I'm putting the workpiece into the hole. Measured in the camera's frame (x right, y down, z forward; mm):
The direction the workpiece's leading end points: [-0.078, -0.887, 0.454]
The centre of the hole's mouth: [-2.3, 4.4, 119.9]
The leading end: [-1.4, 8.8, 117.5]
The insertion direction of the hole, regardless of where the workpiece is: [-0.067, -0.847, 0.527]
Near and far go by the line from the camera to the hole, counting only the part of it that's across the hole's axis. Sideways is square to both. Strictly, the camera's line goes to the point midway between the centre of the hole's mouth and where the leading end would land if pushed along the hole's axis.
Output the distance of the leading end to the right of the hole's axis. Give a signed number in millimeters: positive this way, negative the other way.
0.5
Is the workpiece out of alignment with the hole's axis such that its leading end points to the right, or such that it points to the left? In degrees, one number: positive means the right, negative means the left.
-1
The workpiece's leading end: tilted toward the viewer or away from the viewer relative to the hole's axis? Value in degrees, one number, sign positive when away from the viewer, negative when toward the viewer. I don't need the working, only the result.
-5
